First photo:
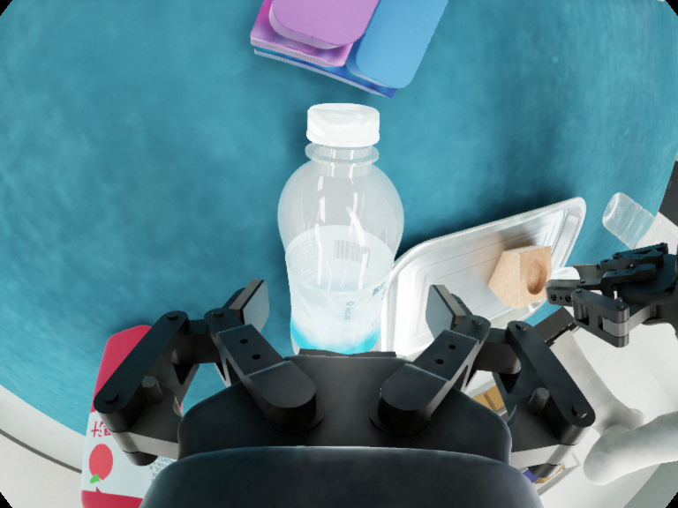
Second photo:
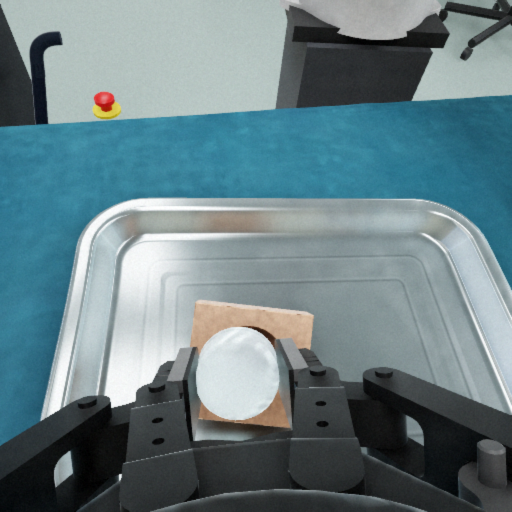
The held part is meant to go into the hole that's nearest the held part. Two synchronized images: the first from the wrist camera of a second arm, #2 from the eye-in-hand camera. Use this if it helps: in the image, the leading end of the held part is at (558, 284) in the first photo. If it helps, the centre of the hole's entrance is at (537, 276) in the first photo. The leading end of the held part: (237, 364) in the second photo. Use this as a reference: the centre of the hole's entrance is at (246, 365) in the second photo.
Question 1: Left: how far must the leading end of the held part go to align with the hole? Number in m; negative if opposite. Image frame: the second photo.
-0.0042
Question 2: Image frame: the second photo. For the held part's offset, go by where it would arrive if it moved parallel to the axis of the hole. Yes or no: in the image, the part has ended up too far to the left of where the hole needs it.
Yes
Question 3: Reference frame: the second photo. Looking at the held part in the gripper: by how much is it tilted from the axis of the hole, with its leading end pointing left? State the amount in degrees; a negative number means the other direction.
1.7
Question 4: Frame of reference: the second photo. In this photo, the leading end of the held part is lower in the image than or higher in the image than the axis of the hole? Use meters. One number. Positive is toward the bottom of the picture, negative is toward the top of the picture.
-0.0057
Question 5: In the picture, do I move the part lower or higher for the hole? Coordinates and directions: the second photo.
Move it lower in the picture.
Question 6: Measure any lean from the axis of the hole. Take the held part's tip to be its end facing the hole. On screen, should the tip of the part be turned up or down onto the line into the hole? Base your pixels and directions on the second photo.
down
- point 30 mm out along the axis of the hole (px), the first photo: (561, 280)
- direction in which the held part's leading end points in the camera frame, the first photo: [-0.18, 0.06, 0.98]
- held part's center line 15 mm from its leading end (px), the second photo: (239, 379)
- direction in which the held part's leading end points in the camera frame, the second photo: [-0.07, -0.10, 0.99]
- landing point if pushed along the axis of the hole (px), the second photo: (237, 352)
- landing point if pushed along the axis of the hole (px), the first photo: (539, 280)
